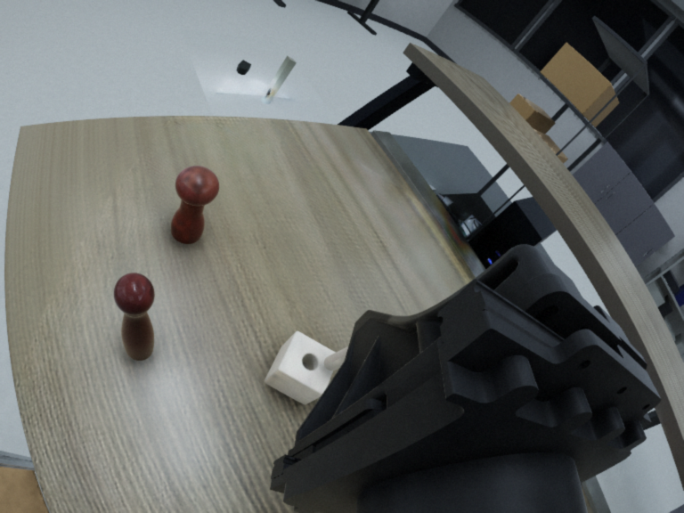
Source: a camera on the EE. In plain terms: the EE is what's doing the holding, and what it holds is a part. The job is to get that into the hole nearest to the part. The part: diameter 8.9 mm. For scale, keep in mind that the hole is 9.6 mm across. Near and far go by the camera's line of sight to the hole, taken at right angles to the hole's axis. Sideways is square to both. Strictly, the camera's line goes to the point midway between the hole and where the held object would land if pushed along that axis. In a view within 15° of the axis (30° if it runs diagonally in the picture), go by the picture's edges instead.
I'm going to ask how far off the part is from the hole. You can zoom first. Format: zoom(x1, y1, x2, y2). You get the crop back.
zoom(270, 300, 370, 400)
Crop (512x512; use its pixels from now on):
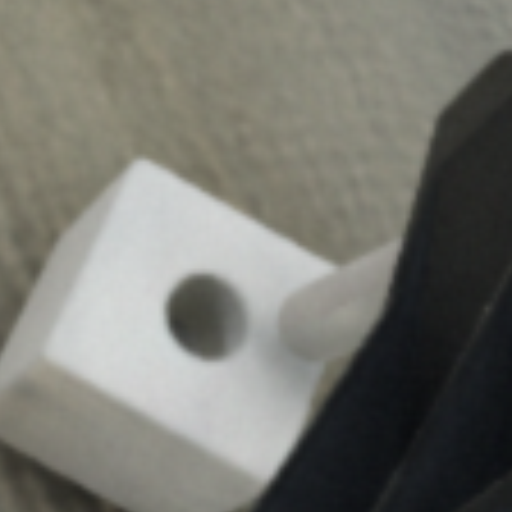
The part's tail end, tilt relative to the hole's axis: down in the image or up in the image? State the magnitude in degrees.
Down, 6°
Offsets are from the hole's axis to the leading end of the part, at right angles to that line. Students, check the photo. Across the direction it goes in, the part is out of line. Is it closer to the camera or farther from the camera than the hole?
Farther
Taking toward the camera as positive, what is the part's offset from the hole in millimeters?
-8.1 mm
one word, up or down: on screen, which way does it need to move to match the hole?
up
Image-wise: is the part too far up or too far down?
Too far down
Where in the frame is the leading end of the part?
[311, 325]
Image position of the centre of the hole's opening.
[210, 316]
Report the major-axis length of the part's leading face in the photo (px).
78 px
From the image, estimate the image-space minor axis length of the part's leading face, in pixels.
68 px
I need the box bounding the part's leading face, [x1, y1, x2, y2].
[276, 287, 346, 363]
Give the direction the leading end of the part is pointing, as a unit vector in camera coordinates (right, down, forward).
[-0.48, 0.45, 0.75]
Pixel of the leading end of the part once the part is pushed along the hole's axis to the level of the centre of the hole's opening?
[300, 333]
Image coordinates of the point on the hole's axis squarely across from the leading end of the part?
[220, 307]
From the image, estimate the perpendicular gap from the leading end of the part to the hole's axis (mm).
11.1 mm
